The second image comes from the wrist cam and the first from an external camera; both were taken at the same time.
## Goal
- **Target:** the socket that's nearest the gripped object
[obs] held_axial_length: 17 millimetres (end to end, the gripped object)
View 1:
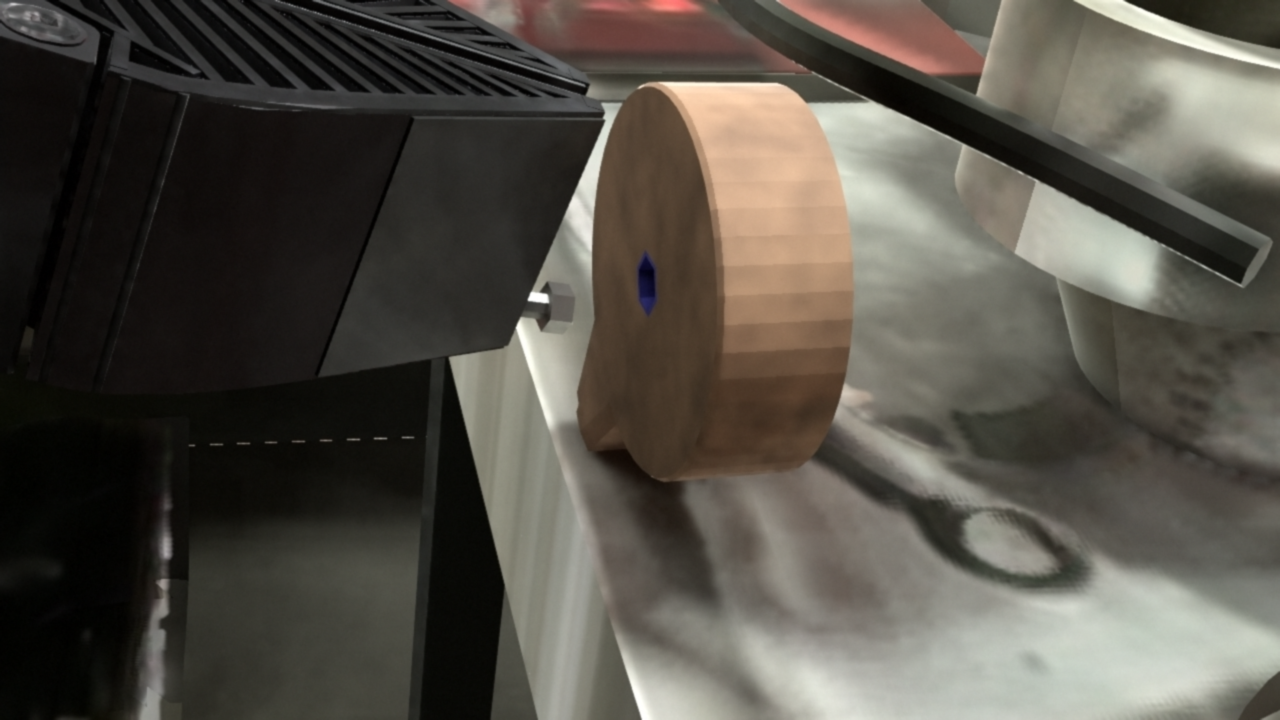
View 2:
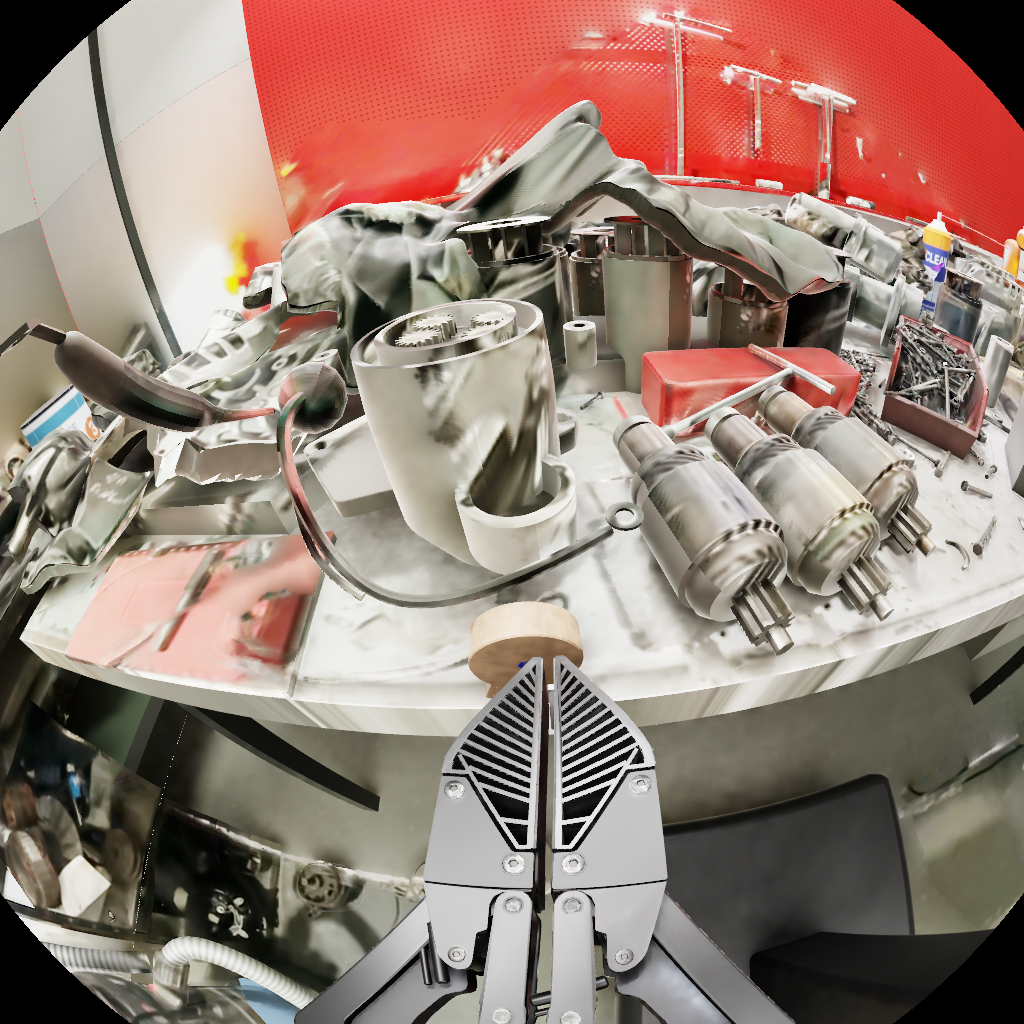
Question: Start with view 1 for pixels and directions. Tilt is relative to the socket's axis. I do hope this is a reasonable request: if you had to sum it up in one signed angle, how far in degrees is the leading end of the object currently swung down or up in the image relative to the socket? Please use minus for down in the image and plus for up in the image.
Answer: -9°

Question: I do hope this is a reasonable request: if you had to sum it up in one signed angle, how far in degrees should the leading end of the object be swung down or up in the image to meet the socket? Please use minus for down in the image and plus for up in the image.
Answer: +9°

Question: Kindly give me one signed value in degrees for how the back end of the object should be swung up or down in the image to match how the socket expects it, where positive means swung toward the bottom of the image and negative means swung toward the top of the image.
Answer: +9°

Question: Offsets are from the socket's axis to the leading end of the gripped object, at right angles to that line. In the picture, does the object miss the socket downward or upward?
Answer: It misses downward in the picture.

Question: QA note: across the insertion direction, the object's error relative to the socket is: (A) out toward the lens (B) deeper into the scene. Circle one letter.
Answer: A

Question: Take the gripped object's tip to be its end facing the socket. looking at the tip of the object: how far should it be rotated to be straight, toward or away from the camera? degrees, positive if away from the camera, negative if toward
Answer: -6°
